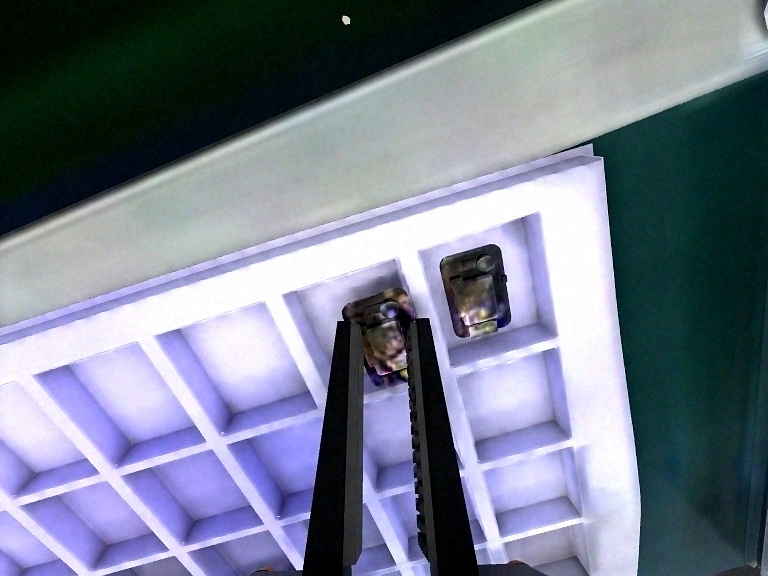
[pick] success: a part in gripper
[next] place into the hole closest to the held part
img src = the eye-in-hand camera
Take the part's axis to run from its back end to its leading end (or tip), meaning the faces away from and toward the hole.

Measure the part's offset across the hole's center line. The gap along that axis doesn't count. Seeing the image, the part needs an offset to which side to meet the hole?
The left
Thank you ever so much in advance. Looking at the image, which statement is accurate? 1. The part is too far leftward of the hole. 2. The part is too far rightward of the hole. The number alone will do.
2
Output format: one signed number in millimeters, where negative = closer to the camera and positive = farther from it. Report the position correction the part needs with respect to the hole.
1
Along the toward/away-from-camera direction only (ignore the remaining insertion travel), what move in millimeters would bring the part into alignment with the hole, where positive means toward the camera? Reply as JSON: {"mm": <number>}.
{"mm": -1}
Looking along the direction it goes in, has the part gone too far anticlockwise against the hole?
Yes
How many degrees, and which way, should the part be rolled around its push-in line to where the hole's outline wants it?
1.7° clockwise.
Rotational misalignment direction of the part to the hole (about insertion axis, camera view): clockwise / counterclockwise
counterclockwise
